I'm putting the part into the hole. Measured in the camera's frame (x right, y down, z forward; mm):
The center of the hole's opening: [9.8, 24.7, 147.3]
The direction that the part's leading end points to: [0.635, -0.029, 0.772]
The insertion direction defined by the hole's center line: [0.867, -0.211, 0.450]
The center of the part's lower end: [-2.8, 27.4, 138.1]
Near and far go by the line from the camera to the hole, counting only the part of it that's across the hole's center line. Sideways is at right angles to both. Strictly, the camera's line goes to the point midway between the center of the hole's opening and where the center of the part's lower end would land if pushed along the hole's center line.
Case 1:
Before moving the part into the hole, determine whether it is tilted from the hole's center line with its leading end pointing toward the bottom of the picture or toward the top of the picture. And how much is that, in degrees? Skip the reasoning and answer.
down, 2 degrees
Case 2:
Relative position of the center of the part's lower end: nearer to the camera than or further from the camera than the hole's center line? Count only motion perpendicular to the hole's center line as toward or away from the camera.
nearer
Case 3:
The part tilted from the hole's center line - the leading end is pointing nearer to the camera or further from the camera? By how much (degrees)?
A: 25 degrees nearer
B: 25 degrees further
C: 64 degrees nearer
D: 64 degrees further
B
